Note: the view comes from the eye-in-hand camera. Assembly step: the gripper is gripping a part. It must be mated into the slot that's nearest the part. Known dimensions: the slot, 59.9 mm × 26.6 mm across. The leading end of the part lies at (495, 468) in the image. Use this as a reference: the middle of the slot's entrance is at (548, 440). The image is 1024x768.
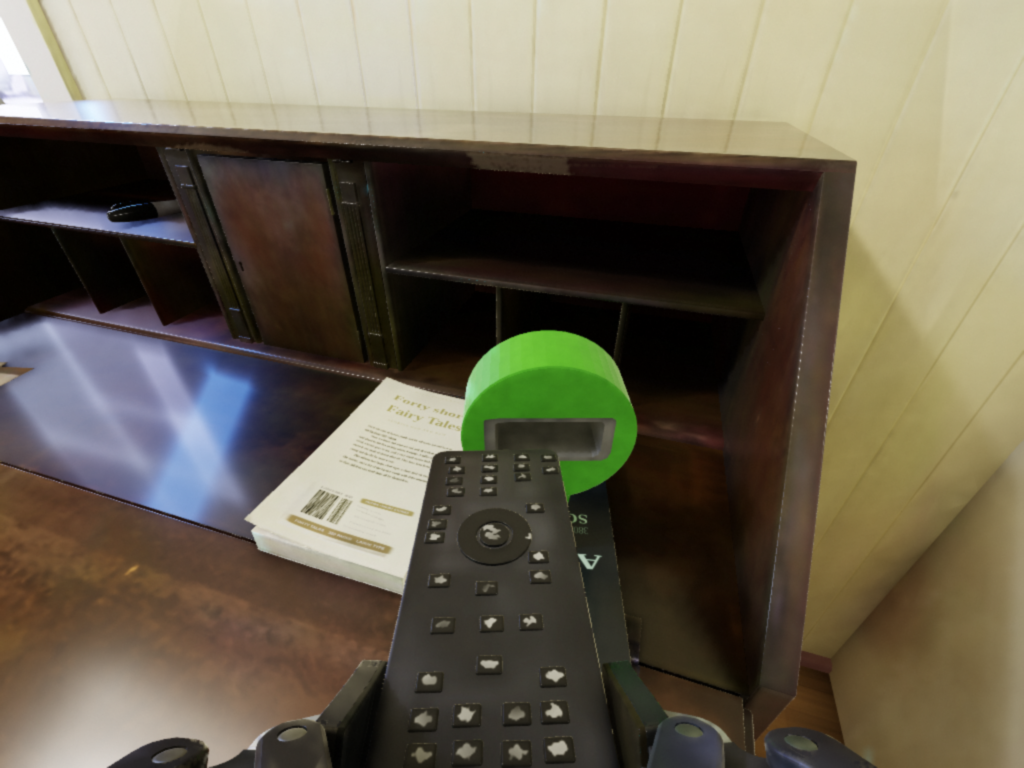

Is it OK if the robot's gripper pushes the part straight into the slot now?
No. Tilt the part's back end 8.5° further from the camera, pivoting on its leading end. Move the part 28 mm to the right and 15 mm further from the camera. Then push it straight in.
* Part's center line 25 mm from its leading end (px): (495, 504)
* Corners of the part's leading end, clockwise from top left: (437, 450), (552, 447), (551, 485), (441, 488)
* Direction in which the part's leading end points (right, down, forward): [-0.03, -0.45, 0.89]
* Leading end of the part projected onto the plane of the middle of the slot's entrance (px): (497, 421)
